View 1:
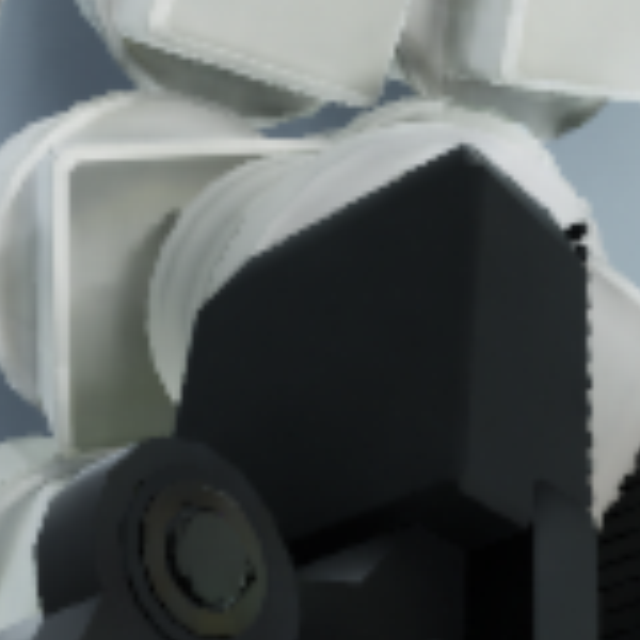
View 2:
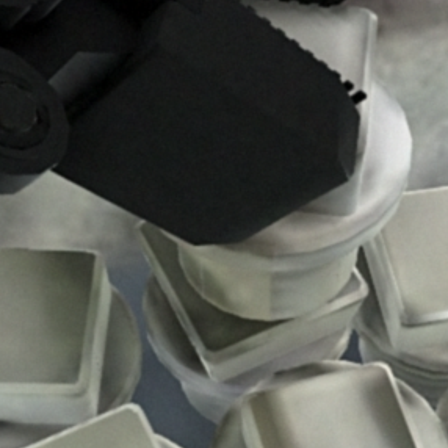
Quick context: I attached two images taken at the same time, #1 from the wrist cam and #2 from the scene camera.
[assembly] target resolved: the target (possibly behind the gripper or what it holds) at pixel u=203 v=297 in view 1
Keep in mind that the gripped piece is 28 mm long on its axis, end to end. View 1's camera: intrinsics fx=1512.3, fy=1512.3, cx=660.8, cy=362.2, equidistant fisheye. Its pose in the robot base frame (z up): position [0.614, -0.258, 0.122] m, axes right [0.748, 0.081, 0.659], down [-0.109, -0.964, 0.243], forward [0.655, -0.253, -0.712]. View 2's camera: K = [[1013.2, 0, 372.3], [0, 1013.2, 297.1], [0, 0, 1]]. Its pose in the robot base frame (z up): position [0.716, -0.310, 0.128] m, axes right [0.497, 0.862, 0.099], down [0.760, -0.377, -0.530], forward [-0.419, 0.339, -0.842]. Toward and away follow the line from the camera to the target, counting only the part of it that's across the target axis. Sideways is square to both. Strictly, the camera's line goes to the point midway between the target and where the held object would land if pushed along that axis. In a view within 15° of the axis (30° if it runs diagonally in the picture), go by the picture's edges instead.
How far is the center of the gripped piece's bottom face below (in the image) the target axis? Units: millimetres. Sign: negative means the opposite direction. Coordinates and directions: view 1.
-2
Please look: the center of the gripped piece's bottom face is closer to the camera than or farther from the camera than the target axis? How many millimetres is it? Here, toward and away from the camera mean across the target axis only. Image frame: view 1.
2 mm farther
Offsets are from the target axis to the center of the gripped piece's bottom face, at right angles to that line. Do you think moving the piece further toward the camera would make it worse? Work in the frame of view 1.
No
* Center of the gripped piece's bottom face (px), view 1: (277, 299)
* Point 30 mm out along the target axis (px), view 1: (447, 419)
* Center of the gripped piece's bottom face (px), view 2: (268, 248)
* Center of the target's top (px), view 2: (250, 255)
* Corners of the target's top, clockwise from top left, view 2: (127, 221), (289, 160), (374, 290), (205, 363)
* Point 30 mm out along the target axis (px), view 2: (249, 67)
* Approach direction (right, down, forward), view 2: [-0.10, 0.53, 0.84]
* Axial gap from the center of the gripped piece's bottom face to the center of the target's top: 5 mm
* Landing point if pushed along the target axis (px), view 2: (267, 273)
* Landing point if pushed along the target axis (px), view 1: (244, 284)
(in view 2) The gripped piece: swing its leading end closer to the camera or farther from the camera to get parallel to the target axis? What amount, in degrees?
0°
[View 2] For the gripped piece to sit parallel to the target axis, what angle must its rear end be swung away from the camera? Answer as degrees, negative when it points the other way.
0
